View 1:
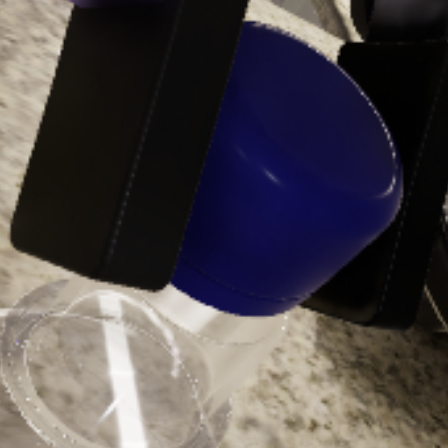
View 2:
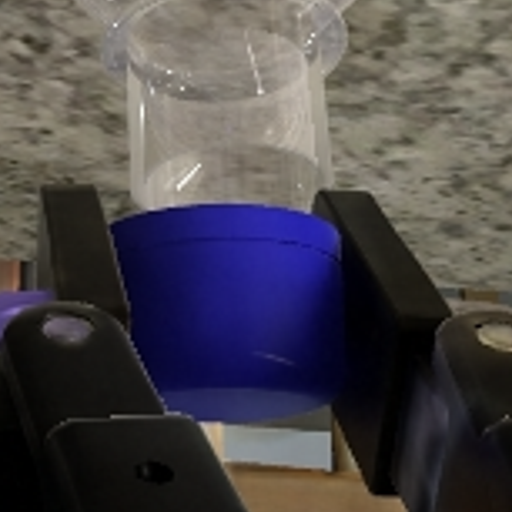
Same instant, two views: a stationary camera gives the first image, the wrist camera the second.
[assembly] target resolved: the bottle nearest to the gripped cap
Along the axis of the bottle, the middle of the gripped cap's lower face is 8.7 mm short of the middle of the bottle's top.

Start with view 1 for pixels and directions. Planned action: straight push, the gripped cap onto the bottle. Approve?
No. Tilt the gripped cap's back end 6° left and 5° to the far side, pivoting on its leading end. Move the gripped cap 3.8 mm right. Then slide it straight on.

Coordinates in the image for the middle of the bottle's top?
(205, 274)

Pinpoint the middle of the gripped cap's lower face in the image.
(216, 211)

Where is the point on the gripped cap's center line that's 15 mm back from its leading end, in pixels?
(292, 138)

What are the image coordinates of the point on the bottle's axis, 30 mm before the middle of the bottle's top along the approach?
(345, 108)

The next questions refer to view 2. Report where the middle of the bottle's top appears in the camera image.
(230, 187)

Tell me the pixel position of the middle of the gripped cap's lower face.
(212, 242)

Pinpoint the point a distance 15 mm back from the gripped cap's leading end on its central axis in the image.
(218, 364)

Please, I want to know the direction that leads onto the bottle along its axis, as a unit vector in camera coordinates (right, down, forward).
[0.03, -0.88, 0.48]

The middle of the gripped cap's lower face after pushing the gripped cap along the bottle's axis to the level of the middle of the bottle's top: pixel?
(208, 178)

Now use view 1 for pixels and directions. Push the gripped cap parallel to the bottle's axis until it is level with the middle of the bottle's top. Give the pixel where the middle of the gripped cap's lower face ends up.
(179, 257)

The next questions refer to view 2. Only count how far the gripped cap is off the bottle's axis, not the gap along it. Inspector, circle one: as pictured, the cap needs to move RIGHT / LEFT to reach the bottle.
Right

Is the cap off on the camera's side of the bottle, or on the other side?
the camera's side

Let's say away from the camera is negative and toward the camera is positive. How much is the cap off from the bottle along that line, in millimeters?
+2.8 mm
